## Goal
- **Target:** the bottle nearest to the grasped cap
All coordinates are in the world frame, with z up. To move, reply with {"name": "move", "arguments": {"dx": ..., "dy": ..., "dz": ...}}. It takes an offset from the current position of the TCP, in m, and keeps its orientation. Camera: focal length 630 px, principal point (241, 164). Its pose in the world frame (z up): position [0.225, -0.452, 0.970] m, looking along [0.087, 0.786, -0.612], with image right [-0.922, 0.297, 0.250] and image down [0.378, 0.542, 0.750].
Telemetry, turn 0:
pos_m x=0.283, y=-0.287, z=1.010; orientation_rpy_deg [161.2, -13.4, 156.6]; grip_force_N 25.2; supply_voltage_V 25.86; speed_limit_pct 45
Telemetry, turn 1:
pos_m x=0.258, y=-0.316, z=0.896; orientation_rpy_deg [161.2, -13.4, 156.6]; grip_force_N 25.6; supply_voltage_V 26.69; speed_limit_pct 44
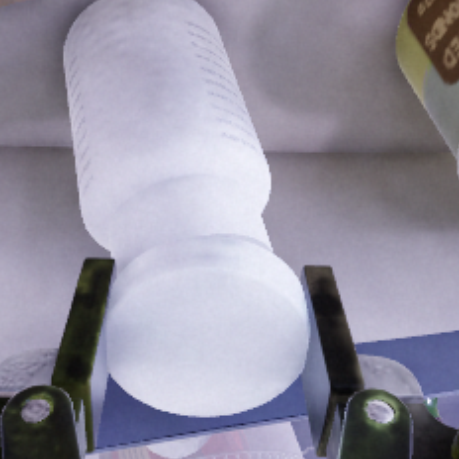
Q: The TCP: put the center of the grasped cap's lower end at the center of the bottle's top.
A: {"name": "move", "arguments": {"dx": 0.001, "dy": 0.004, "dz": -0.011}}
